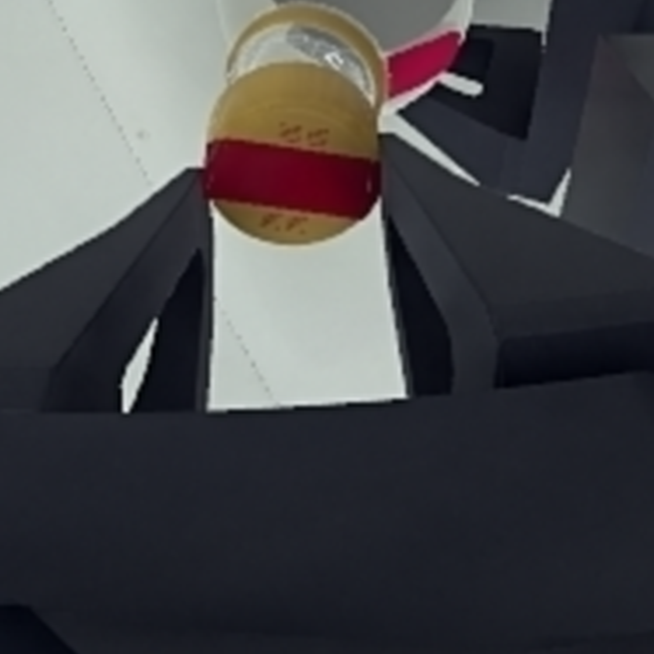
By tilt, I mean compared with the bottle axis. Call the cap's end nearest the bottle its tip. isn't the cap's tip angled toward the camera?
no
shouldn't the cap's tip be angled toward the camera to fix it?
yes
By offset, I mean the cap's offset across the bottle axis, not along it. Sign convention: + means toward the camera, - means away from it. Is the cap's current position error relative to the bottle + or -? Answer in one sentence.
The error is +.
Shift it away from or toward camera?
Away
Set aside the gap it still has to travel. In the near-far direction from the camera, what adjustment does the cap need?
Move it farther from the camera.
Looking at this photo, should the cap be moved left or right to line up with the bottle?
It should be moved left.
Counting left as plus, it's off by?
-1.8 mm
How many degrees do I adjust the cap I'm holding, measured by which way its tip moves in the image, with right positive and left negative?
12°
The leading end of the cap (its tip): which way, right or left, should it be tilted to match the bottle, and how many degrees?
Right, 12°
